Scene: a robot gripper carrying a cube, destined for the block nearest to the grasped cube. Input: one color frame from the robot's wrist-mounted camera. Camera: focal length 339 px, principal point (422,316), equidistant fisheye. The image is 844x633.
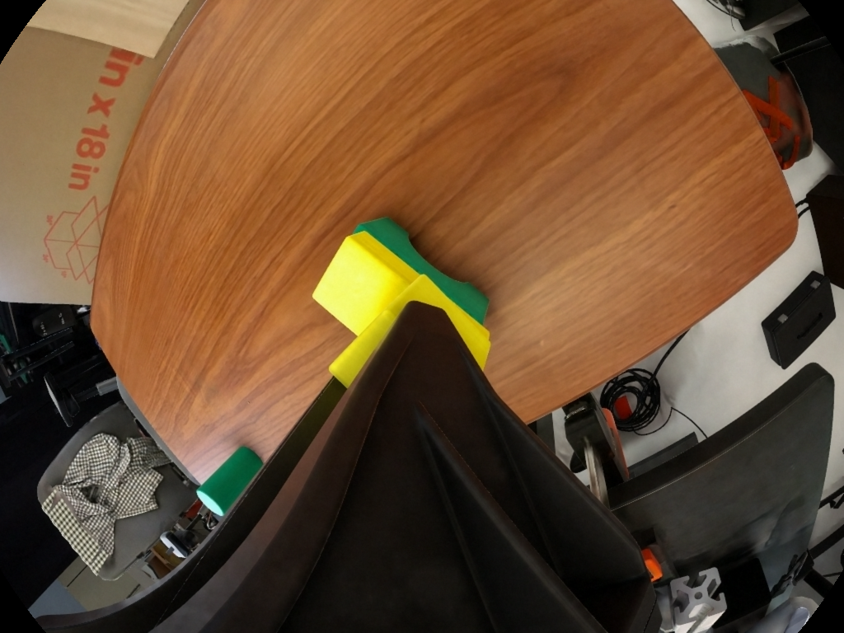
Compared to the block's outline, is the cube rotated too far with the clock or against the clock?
with
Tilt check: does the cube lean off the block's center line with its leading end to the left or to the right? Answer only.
right
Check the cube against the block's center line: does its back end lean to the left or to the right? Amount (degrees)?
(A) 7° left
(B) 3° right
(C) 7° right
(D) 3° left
D
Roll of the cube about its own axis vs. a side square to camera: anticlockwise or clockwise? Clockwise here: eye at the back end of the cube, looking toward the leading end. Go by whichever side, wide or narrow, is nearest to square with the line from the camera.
clockwise
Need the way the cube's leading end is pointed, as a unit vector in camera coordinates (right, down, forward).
[0.32, -0.42, 0.85]
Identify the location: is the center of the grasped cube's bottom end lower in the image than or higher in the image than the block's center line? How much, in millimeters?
lower, 0.8 mm
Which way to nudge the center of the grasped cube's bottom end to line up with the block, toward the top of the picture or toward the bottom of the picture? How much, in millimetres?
up, 0.8 mm
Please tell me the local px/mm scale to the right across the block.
2.8
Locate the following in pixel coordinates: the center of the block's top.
(392,322)
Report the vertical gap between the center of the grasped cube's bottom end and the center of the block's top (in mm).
3.7 mm
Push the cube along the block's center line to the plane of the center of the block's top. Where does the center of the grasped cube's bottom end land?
(431,329)
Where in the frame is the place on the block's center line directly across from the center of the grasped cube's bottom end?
(388,326)
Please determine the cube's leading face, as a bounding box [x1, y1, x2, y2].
[370, 271, 493, 385]
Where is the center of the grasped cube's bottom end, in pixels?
(428,333)
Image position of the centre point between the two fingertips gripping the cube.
(385,340)
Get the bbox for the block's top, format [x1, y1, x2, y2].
[309, 234, 488, 401]
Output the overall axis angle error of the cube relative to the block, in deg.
5°
